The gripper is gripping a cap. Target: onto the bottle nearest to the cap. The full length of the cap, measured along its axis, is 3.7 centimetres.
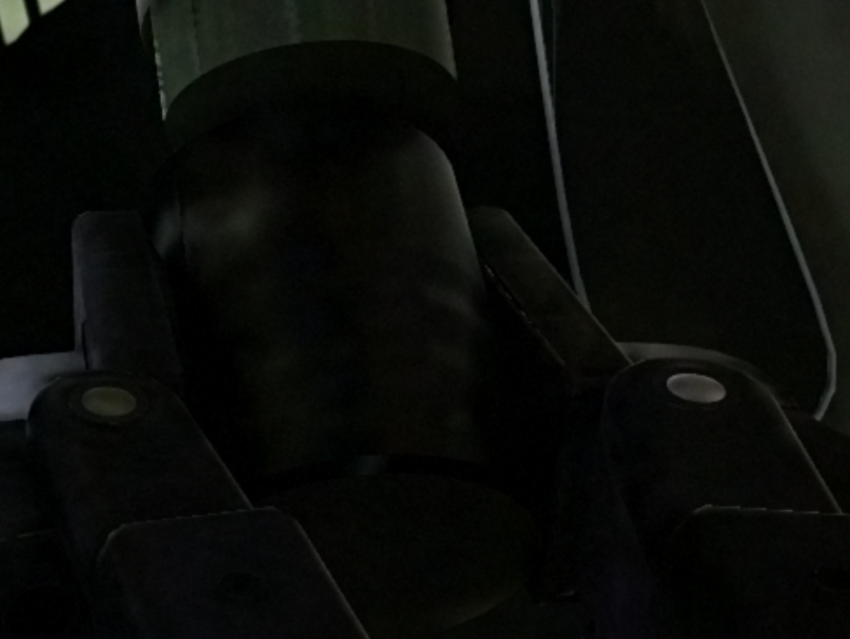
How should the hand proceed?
Tilt the cap's back end 3 degrees to the left and 14 degrees away from the viewer, pivoting on its leading end. Move the cap 2.6 mm to the right and 9.3 mm toward the viewer. Then slide it straight on.
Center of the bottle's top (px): [310, 116]
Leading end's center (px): [295, 211]
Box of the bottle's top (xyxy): [164, 40, 458, 181]
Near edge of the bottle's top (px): [301, 41]
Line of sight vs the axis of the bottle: 62 degrees
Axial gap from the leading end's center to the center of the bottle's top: 5.4 mm
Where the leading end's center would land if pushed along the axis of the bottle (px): [289, 162]
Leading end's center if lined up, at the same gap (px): [317, 166]
